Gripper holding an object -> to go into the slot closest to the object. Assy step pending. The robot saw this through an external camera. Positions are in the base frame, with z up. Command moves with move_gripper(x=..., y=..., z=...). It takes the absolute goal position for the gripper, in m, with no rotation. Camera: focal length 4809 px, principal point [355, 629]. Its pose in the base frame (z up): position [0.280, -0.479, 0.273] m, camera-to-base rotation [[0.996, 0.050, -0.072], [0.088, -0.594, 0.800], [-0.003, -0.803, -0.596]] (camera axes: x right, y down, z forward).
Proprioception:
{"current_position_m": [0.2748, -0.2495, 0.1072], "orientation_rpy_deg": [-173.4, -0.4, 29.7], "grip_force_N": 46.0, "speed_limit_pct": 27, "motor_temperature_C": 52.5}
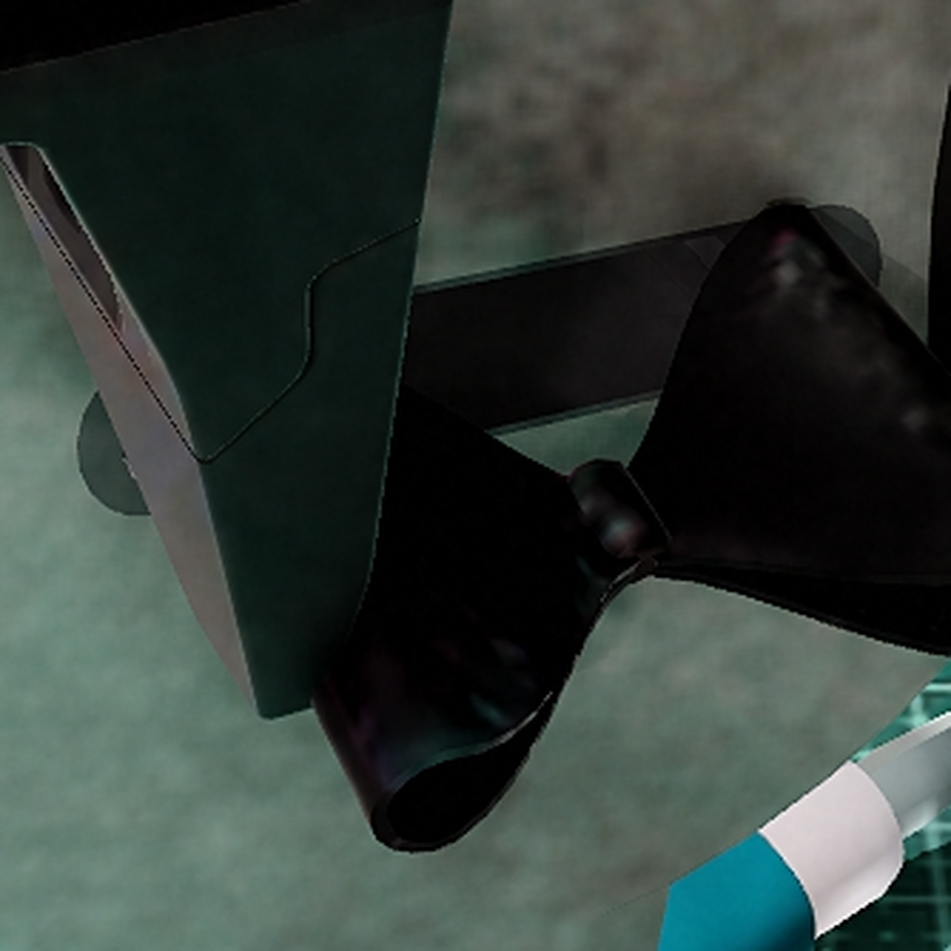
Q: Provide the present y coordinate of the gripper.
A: -0.2495
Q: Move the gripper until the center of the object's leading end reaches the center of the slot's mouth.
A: move_gripper(x=0.2742, y=-0.2483, z=0.1034)
